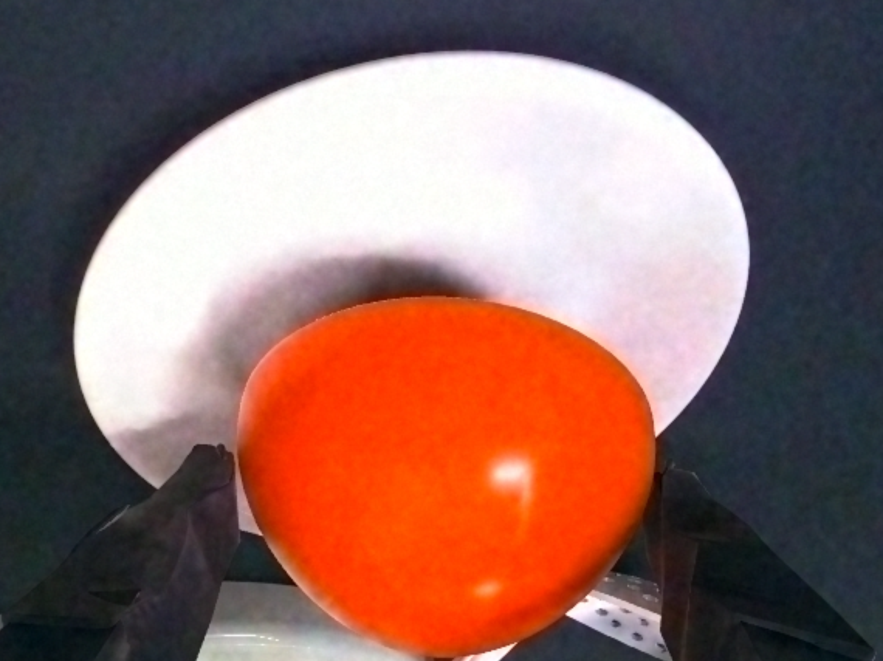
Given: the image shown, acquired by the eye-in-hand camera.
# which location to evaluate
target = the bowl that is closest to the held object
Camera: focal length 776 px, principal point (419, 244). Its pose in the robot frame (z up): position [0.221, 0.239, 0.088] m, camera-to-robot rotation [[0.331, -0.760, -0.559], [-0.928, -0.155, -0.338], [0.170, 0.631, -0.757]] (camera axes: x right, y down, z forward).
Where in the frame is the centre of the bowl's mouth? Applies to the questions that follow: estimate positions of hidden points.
(432, 360)
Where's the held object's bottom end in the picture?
(444, 438)
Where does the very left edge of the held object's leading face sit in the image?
(251, 446)
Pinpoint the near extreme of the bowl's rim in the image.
(370, 100)
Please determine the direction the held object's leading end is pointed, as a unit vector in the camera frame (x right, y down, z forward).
[0.06, -0.65, 0.75]
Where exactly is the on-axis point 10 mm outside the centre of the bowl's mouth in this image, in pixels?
(445, 413)
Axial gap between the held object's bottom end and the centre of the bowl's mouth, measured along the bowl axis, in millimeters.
11 mm
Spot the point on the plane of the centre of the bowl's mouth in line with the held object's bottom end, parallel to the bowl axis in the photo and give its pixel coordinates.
(430, 378)
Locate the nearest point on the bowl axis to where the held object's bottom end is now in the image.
(447, 420)
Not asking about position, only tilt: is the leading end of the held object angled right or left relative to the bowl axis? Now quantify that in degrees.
13.5 deg right
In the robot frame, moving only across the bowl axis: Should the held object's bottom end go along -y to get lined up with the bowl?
No
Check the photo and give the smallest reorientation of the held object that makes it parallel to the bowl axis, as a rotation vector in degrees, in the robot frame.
[12, 6, 0]
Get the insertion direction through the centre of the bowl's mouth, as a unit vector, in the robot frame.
[0.00, 0.00, -1.00]
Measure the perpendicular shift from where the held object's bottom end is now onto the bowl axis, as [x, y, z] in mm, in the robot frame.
[3.9, 1.0, 0.0]
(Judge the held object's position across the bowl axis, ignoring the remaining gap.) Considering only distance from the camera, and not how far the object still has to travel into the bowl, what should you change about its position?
Move it closer to the camera
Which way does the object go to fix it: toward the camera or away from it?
Toward the camera, 4 mm.
